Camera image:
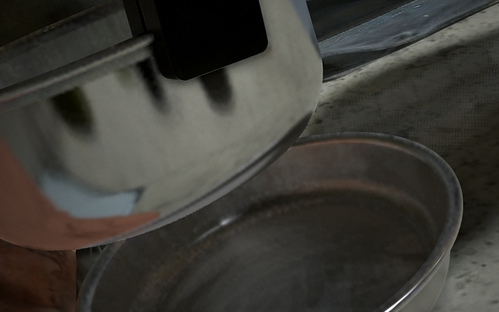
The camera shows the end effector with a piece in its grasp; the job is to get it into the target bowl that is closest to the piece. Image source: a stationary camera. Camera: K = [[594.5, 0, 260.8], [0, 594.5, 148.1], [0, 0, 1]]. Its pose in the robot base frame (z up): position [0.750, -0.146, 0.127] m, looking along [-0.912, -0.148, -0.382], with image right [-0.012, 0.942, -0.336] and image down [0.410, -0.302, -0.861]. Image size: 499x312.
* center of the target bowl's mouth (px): (258, 226)
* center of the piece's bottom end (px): (165, 157)
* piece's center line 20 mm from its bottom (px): (136, 95)
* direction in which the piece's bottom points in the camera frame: [0.34, 0.86, 0.37]
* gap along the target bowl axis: 40.8 mm
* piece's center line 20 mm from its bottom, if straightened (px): (137, 95)
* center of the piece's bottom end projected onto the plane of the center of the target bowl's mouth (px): (216, 266)
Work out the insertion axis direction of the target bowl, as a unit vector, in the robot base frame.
[0.00, 0.00, -1.00]
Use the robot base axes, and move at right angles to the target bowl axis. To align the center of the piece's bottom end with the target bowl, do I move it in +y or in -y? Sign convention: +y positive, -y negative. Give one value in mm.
13.9
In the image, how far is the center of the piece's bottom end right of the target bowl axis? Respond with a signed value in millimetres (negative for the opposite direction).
-17.8
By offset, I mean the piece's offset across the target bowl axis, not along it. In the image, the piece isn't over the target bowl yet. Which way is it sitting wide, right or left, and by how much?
Left, 17.8 mm
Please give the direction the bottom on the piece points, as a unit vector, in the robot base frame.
[0.01, 0.01, -1.00]
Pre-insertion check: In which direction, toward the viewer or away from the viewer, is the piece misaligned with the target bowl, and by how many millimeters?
Toward the viewer, 12.4 mm
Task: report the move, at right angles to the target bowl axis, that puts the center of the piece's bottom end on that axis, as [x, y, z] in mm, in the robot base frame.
[-16.7, 13.9, 0.0]
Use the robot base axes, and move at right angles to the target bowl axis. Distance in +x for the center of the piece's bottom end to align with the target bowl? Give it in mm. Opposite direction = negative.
-16.7
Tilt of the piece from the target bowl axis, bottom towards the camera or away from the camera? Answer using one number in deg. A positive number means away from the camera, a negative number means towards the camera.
-1
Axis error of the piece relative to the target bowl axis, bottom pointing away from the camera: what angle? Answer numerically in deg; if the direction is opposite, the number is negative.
-1
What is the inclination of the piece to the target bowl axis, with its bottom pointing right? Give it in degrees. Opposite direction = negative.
0
